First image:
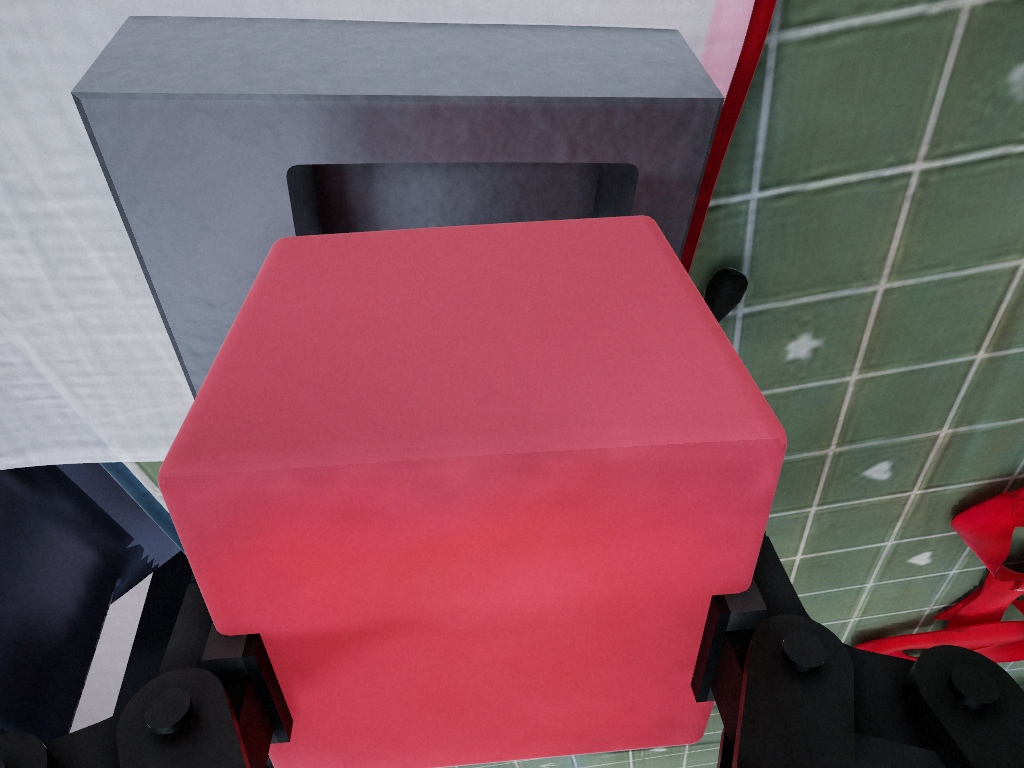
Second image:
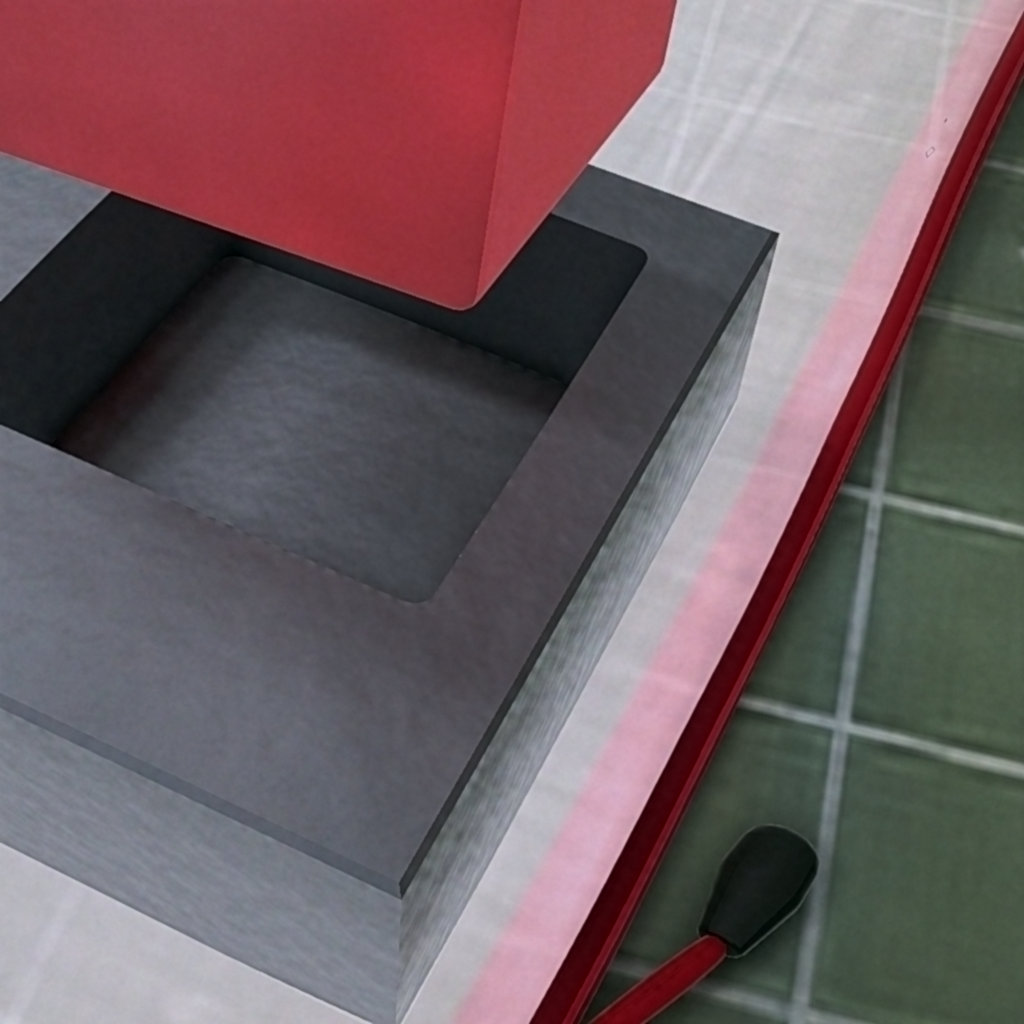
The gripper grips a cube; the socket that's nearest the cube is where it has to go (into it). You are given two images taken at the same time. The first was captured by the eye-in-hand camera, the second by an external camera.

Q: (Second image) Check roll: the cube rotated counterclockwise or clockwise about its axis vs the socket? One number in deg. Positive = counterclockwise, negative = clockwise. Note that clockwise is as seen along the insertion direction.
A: 3

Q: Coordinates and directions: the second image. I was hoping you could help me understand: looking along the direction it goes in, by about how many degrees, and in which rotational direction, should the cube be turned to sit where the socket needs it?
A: 3° clockwise

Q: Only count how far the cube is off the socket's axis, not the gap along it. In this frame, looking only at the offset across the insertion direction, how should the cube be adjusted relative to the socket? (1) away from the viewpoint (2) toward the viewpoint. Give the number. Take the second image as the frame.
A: 2

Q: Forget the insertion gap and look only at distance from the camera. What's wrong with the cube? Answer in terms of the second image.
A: Too far from the camera.

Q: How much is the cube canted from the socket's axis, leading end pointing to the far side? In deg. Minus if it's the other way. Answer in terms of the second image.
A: -9

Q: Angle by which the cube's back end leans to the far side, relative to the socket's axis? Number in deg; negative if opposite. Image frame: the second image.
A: 9

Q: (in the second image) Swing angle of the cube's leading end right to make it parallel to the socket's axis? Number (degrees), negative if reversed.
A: 4

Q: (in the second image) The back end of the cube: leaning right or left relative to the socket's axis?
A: right

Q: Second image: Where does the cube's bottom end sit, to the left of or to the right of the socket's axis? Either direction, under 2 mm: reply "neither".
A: right

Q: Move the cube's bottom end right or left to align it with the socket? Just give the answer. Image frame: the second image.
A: left
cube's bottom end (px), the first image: (471, 373)
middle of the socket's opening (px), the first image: (464, 299)
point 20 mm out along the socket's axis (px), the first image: (468, 353)
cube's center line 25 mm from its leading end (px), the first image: (476, 450)
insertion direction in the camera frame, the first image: [-0.10, -0.72, 0.69]
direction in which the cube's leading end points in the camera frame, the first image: [-0.09, -0.59, 0.80]
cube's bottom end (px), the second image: (324, 103)
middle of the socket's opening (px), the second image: (305, 315)
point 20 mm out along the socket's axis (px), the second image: (302, 210)
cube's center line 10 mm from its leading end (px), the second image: (329, 33)
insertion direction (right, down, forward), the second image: [-0.07, 0.62, 0.78]
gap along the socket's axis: 33.1 mm
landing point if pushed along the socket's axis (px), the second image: (327, 286)
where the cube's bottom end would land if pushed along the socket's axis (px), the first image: (463, 278)
